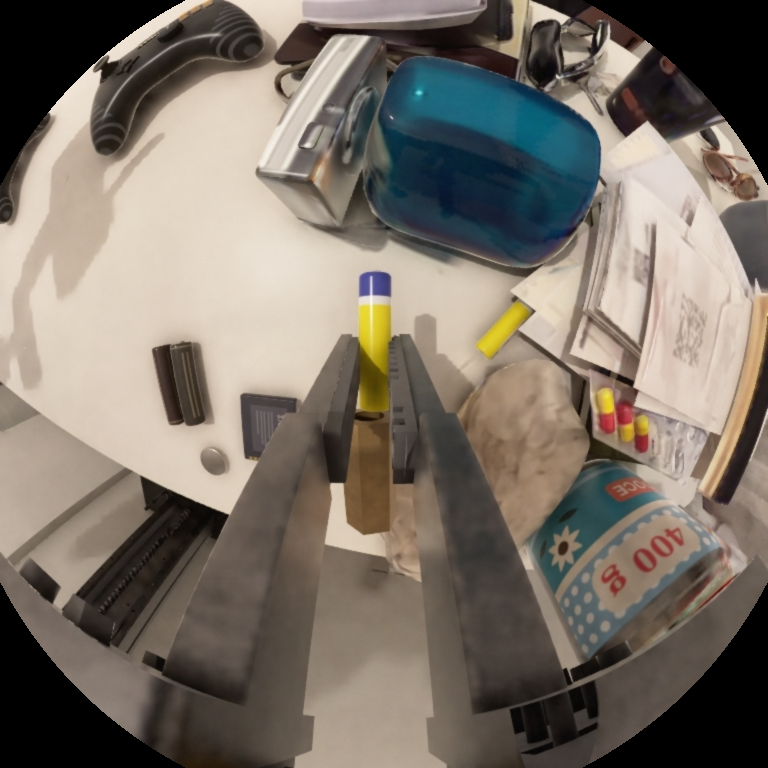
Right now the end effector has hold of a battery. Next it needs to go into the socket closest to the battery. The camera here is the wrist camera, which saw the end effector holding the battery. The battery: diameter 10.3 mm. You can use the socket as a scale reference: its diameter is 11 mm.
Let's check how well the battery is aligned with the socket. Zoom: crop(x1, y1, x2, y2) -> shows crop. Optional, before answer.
crop(250, 290, 430, 470)
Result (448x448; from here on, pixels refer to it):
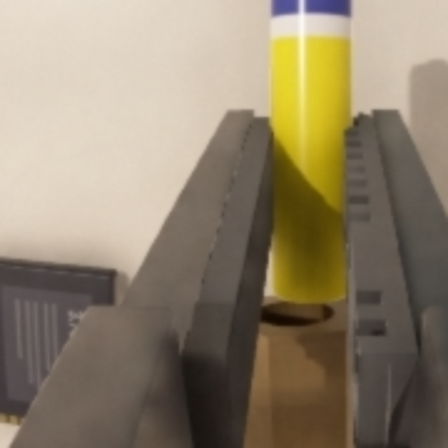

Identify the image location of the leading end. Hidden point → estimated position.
(311, 296)

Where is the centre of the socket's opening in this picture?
(294, 312)

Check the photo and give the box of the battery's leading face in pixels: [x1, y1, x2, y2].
[271, 287, 351, 306]

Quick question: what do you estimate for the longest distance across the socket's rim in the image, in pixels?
81 px

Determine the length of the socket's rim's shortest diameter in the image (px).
26 px

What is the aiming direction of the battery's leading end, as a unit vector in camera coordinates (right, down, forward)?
[0.00, 0.99, 0.15]

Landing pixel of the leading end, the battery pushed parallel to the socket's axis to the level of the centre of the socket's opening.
(312, 321)

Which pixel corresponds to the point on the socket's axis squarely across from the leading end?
(293, 288)

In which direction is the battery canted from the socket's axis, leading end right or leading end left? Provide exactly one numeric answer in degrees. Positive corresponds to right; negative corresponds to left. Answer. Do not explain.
-1.0

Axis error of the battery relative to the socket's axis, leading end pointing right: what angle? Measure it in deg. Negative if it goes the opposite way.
-1.0

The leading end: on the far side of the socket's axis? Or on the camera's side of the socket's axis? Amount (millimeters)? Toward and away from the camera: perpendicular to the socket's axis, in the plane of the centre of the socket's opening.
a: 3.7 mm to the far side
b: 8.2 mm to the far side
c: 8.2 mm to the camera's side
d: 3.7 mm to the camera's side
d

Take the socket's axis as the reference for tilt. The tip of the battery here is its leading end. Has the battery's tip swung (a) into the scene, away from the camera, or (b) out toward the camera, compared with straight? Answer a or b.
b

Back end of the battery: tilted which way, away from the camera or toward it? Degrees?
Away from the camera, 4.3°
